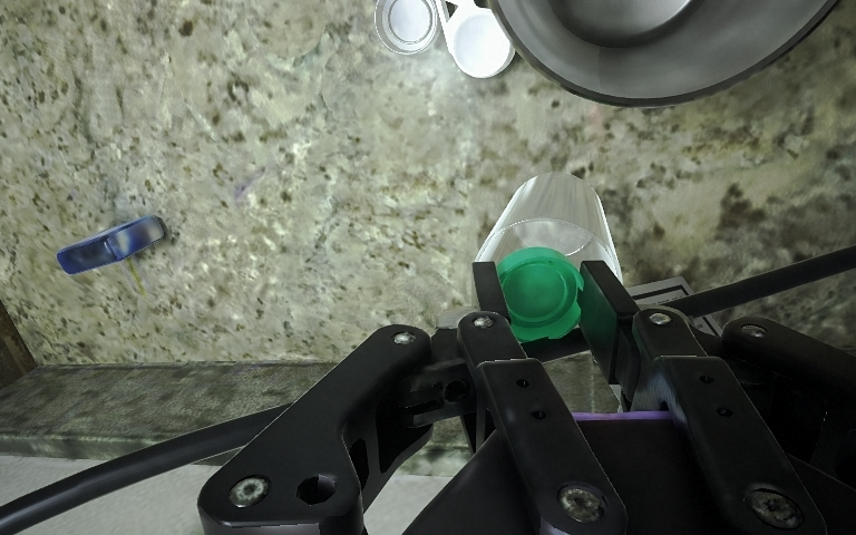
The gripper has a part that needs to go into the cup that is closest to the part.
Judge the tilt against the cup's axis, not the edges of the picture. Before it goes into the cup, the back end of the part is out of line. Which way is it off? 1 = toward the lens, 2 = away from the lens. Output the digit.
1
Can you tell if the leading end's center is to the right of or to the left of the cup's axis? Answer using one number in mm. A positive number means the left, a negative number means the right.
3.4
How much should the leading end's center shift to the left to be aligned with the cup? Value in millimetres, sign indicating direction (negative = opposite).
-3.4
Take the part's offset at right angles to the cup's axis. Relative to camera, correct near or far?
Far
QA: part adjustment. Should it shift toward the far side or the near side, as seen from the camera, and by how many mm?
Far side, 7.2 mm
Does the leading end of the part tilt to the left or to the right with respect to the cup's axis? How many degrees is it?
14° left
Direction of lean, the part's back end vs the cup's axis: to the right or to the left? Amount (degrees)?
14° right
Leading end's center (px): [533, 289]
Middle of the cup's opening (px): [543, 287]
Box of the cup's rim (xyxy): [475, 221, 618, 347]
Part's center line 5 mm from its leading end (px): [536, 295]
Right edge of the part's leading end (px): [579, 292]
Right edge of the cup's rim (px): [617, 300]
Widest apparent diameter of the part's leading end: 94 px
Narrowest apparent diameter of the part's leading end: 83 px
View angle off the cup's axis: 27°
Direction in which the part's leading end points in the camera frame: [0.01, -0.38, 0.92]
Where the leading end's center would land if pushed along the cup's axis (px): [537, 268]
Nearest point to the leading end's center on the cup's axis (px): [540, 310]
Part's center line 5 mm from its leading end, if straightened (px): [532, 296]
